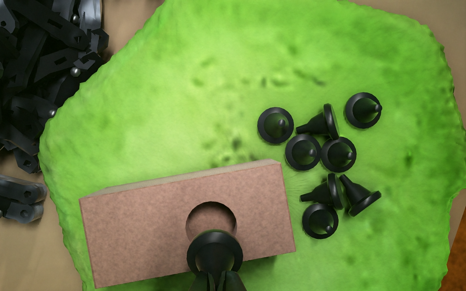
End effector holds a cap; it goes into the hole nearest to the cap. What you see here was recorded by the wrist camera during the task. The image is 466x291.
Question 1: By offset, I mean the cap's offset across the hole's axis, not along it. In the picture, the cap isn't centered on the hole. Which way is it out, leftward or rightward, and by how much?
Rightward, 1.7 mm
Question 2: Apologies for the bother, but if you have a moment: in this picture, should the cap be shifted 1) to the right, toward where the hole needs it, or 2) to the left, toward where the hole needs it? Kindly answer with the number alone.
2
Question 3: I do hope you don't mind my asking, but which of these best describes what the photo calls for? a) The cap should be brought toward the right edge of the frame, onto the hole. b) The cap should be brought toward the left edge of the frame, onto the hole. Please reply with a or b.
b
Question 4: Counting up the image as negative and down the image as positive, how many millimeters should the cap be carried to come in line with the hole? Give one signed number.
-1.8 mm
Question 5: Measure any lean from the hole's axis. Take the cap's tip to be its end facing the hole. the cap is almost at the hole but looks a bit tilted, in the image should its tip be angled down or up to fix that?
its tip should be angled down.
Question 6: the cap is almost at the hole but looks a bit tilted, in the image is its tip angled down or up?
its tip is angled up.
